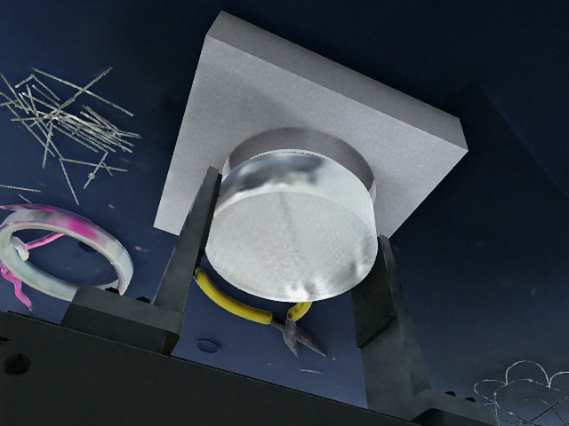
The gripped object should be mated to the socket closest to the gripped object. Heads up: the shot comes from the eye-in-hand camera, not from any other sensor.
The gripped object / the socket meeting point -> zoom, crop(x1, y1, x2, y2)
crop(130, 0, 460, 330)
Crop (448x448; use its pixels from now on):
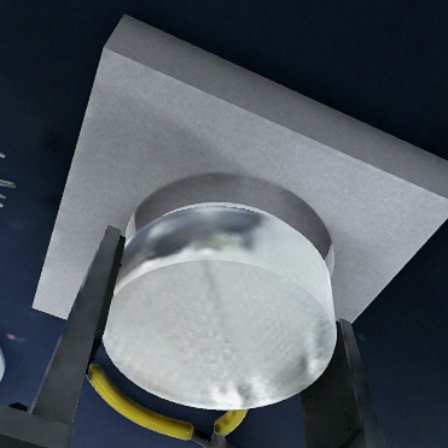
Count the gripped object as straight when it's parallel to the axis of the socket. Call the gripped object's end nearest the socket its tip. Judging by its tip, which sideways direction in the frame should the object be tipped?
Right
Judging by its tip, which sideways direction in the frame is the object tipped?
Left
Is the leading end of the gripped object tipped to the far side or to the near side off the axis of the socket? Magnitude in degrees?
0 deg
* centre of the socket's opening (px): [227, 260]
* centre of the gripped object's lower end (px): [221, 276]
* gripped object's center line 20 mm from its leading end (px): [217, 321]
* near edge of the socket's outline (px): [242, 173]
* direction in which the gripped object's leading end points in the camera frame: [0.07, -0.71, 0.70]
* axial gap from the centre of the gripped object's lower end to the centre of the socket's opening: 8 mm
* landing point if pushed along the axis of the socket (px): [223, 260]
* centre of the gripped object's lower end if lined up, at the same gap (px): [224, 277]
